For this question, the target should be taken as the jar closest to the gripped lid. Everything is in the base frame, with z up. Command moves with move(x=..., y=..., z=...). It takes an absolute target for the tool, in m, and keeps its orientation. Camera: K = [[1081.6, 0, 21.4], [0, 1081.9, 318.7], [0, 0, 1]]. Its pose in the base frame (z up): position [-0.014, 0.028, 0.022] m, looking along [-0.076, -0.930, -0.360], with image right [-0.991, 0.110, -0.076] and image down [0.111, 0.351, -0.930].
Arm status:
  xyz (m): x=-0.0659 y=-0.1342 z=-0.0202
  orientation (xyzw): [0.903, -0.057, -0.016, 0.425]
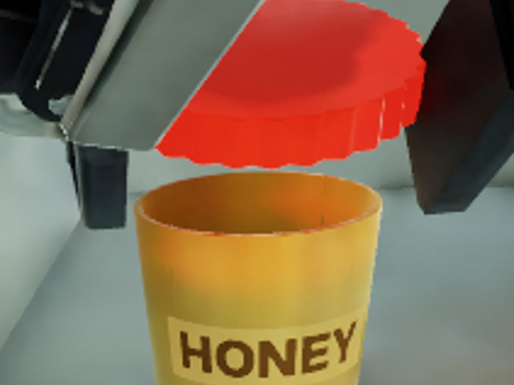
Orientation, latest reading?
[0.903, -0.057, -0.016, 0.425]
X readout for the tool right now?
-0.0659
